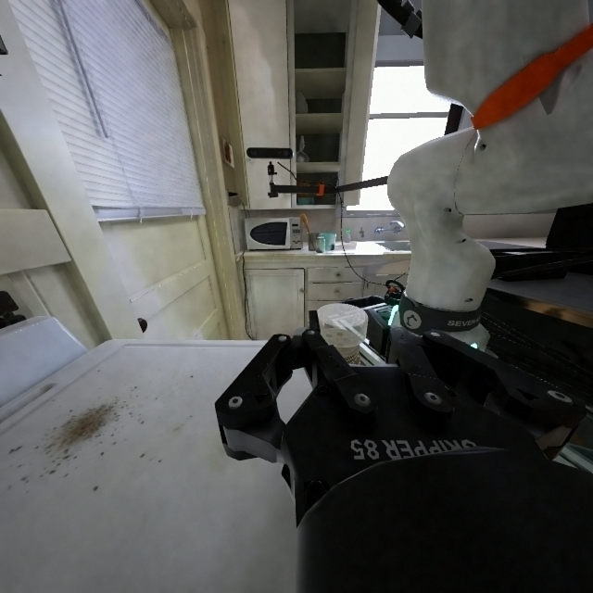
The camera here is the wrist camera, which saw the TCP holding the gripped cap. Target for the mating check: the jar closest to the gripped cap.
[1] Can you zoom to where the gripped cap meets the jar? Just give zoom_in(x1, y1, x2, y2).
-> zoom_in(280, 300, 380, 400)
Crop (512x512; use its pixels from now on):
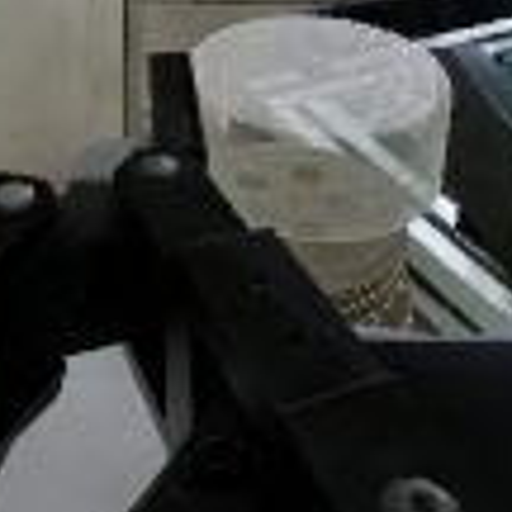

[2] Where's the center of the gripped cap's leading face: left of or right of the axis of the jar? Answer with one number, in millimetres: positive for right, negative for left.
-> 2
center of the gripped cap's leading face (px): (308, 161)
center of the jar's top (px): (292, 199)
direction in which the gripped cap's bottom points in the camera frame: [0.04, 0.92, 0.39]
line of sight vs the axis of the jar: 54°
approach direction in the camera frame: [0.03, 0.92, 0.39]
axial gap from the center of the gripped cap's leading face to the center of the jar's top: 9 mm
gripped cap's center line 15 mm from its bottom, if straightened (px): (313, 86)
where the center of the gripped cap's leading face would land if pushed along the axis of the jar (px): (305, 201)
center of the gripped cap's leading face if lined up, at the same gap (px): (295, 159)
